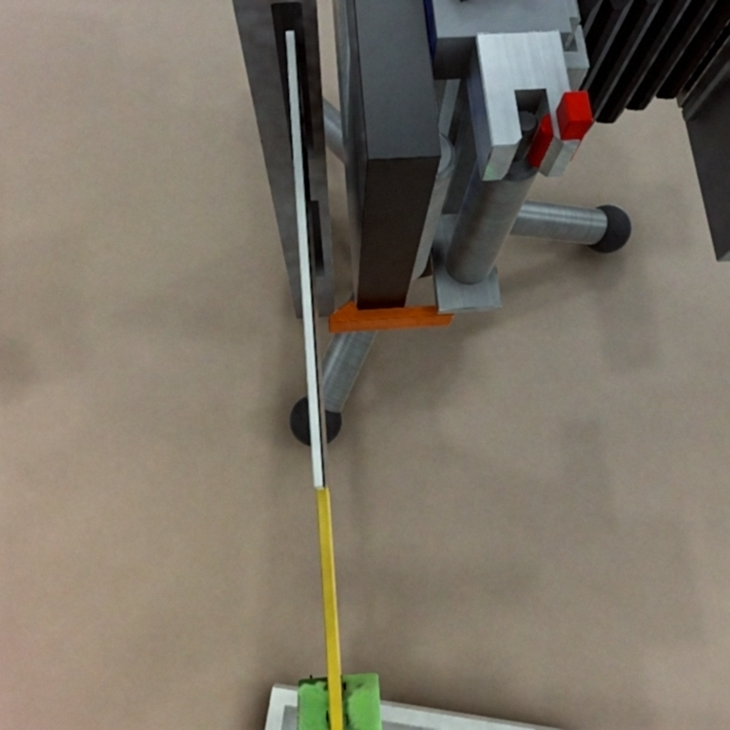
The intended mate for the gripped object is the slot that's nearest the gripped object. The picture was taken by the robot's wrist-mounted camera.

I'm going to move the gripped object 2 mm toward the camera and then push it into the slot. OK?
No. That move goes the wrong way. Swing the gripped object's rear end 5° toward the camera, pivoting on its leading end. Shift the gripped object 2 mm away from the camera. Then push it straight in.
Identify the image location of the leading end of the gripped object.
x=298, y=102
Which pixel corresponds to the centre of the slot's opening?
x=296, y=93
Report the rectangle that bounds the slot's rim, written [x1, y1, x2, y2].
[270, 1, 315, 160]
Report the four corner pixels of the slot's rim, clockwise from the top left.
x=270, y=3, x=301, y=1, x=315, y=159, x=292, y=160
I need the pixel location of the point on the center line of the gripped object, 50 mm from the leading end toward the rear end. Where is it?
x=311, y=313
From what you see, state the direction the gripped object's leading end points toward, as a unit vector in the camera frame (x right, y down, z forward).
[-0.08, -0.98, 0.20]
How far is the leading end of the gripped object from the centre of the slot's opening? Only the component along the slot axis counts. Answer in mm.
4 mm
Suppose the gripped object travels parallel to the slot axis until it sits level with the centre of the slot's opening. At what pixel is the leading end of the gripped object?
x=297, y=88
